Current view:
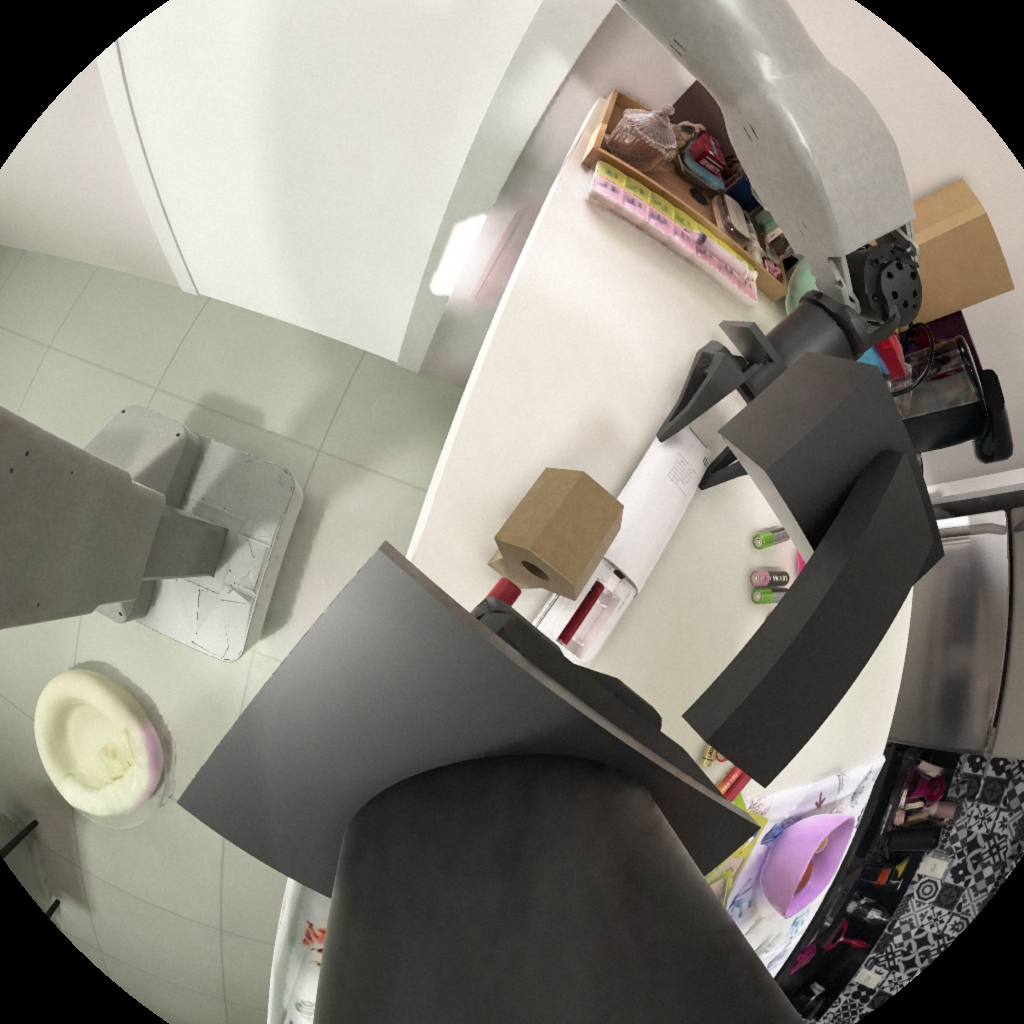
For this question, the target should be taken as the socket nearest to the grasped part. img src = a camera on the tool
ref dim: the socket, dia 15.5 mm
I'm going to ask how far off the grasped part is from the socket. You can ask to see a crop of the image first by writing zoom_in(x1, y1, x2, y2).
zoom_in(430, 480, 570, 620)
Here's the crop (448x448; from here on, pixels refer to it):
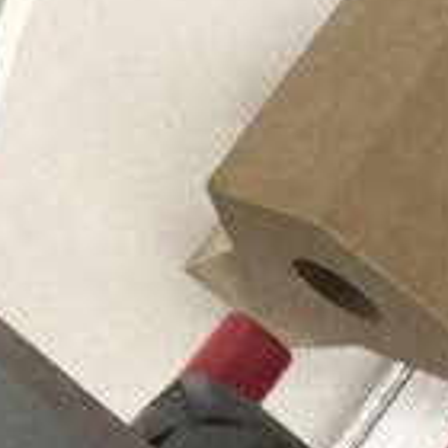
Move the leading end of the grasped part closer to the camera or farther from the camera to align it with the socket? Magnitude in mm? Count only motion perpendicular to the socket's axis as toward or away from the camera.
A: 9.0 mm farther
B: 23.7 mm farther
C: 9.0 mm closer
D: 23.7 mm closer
B
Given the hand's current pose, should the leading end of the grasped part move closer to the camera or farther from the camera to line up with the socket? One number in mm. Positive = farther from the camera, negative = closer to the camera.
23.7
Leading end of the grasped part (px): (263, 332)
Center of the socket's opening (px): (337, 290)
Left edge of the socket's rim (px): (292, 259)
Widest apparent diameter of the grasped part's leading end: 83 px
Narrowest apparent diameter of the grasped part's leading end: 15 px
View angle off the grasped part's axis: 80 degrees
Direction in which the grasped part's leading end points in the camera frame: [0.60, -0.74, 0.30]
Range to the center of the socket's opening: 19.3 cm
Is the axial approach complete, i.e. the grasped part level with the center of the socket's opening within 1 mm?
No
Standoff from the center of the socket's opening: 15.5 mm
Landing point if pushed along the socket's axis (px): (333, 233)
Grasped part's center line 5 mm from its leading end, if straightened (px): (240, 365)
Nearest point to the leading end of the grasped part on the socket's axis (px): (275, 378)
